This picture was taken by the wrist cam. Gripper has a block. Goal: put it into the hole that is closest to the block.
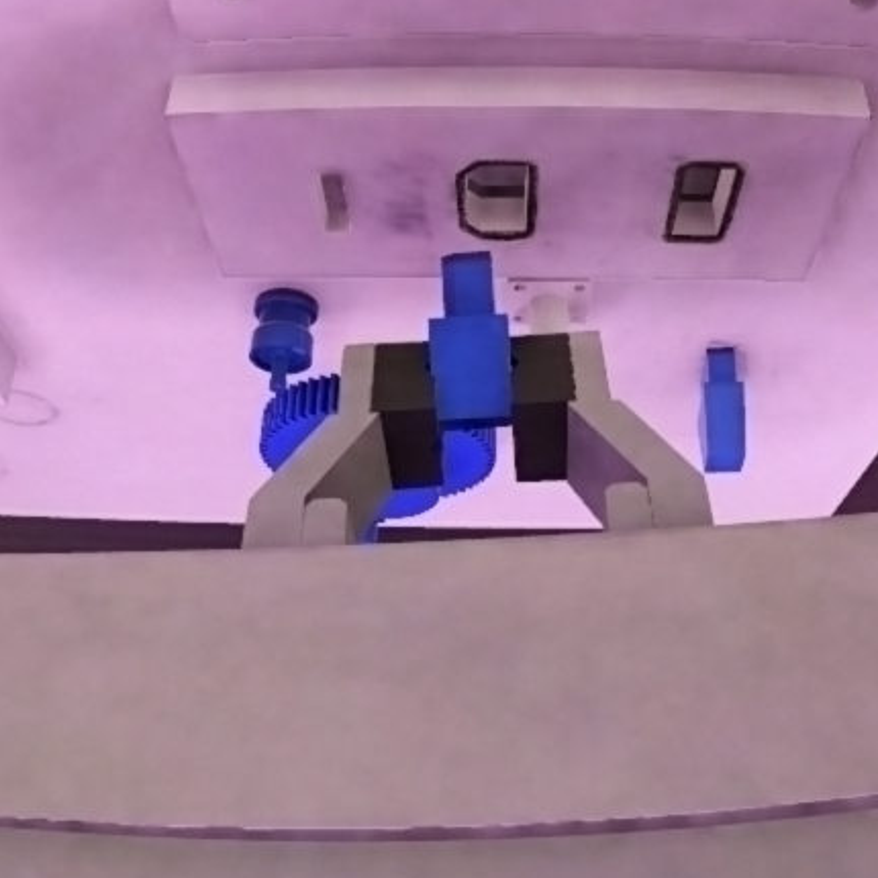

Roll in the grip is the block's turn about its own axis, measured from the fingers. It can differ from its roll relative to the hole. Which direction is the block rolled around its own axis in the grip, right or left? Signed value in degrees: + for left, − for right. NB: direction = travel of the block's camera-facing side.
2

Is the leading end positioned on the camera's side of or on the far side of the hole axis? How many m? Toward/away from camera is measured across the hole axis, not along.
Camera's side, 0.0070 m

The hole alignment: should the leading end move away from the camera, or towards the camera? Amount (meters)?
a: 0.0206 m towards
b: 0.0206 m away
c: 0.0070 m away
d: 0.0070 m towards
c

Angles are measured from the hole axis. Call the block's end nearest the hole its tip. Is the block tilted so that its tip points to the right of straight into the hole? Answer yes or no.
no

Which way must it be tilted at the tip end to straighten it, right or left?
right

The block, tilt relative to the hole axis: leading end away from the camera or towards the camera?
Towards

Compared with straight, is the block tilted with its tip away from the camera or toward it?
It's tilted with its tip toward the camera.

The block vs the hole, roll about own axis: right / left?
Left
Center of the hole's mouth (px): (496, 201)
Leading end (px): (468, 264)
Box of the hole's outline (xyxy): [465, 165, 528, 234]
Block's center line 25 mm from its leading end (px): (477, 417)
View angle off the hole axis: 53°
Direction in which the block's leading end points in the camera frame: [-0.04, -0.99, 0.12]
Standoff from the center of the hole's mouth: 0.0181 m
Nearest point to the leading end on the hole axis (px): (497, 287)
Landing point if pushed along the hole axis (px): (469, 176)
